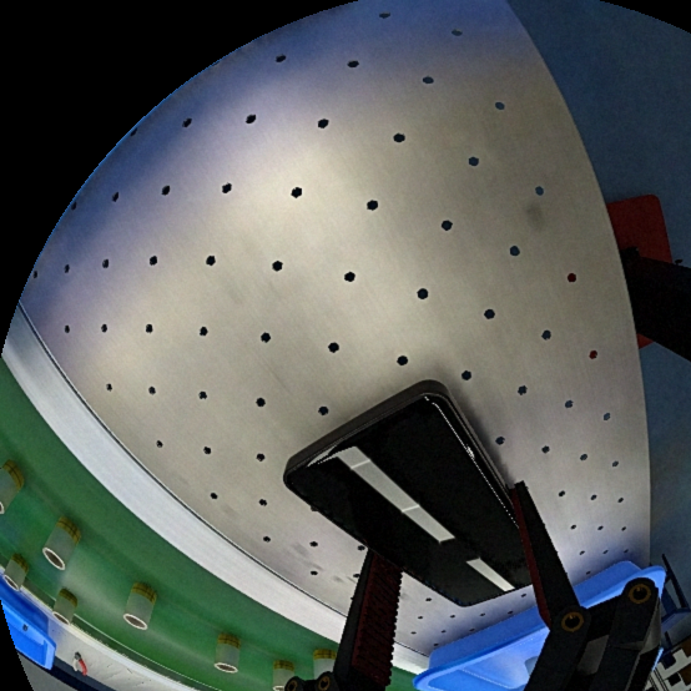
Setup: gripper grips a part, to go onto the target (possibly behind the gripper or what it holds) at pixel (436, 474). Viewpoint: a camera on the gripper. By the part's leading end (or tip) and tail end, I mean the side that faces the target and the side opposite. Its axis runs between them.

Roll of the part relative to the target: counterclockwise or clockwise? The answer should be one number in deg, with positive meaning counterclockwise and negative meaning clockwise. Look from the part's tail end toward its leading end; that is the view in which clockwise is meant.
1
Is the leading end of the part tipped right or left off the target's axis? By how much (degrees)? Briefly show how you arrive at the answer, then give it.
Leading end at [452, 528]
10 mm back along its center line: [455, 545]
If it were straight, that would be at [457, 543]
The difference has a component of 2.0 px left
At about 2.04 px/mm, that's 2.0 / 2.04 = 1.0 mm
Its tail end leans asin(1.0 / 10) = 6° that way, so its leading end points right
Answer: 6 degrees right
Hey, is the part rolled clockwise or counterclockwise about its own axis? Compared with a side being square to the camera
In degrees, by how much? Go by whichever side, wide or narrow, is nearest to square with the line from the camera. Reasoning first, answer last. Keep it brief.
Across its leading end, its midline runs from [395, 551] to [516, 502]
Square to the camera, that would run from [385, 539] to [519, 516]
So it's rolled about 21° counterclockwise
Answer: 21 degrees counterclockwise
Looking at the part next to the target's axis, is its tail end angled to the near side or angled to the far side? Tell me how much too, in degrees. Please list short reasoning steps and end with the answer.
If it were straight, the part would be seen about 49° from end-on
It's seen about 56° from end-on
Its tail end leans 56 - 49 = 7° to the far side, so its leading end points to the near side
Answer: 7 degrees to the far side
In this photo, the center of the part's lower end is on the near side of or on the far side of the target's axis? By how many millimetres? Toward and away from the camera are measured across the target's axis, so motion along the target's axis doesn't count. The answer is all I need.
21.9 mm to the far side
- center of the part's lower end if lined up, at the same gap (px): [443, 499]
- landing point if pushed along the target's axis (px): [445, 504]
